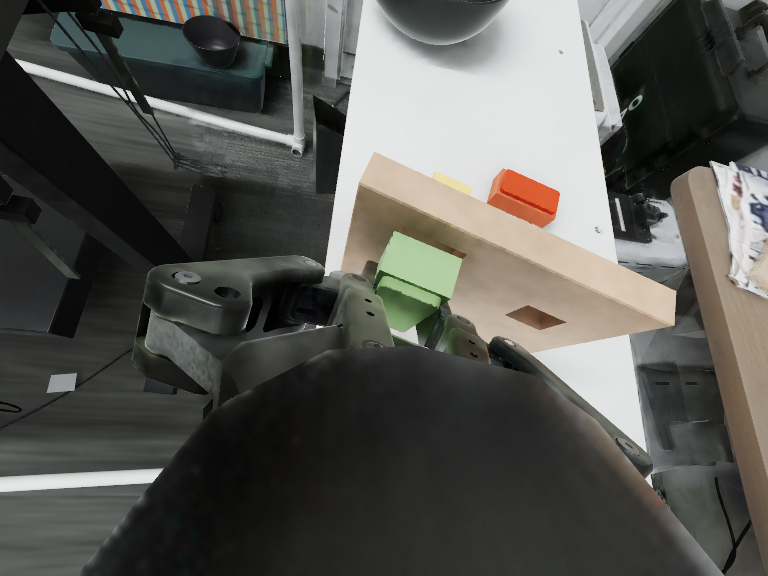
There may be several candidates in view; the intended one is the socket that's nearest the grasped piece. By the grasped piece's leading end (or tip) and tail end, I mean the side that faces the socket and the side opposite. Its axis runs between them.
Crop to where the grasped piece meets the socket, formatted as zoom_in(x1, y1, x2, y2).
zoom_in(300, 160, 500, 360)
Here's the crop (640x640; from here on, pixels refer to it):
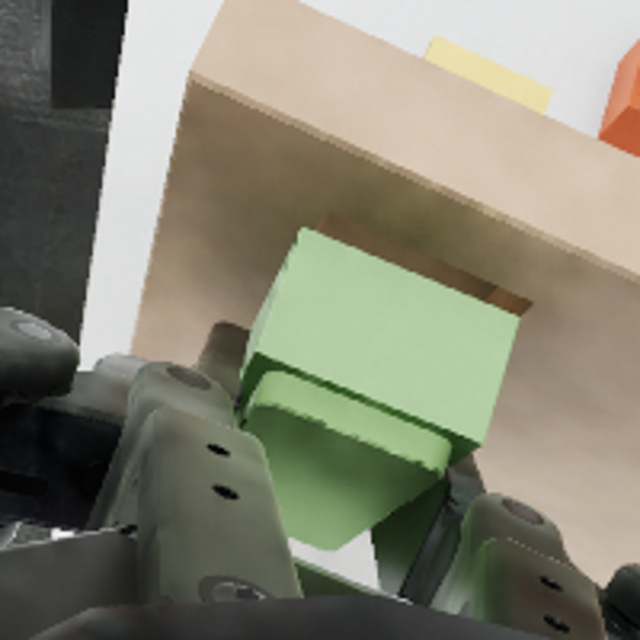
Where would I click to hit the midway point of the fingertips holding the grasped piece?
x=314, y=427
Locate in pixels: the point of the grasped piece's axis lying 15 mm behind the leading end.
x=319, y=438
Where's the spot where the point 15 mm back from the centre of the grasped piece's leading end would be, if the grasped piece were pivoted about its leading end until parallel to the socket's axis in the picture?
x=316, y=437
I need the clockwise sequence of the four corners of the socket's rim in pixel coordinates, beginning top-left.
x=325, y=208, x=535, y=303, x=396, y=429, x=245, y=363
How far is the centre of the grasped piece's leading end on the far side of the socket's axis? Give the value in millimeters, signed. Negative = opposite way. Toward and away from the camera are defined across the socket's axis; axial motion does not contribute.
-9.7
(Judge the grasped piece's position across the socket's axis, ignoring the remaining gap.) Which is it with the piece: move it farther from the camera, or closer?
Move it farther from the camera, 9.7 mm.
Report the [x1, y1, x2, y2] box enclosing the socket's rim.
[245, 208, 535, 429]
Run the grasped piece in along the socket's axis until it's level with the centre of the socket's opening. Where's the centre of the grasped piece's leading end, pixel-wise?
x=365, y=309
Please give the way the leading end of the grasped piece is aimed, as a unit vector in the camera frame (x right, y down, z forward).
[0.32, -0.88, 0.35]
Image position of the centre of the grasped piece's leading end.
x=347, y=355
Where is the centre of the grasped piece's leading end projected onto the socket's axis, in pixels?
x=350, y=382
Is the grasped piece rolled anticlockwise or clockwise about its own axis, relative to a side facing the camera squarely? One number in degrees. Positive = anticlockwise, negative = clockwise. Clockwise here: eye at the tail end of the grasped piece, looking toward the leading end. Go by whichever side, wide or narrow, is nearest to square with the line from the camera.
-8
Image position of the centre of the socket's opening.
x=367, y=338
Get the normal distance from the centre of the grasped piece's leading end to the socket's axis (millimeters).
9.8 mm
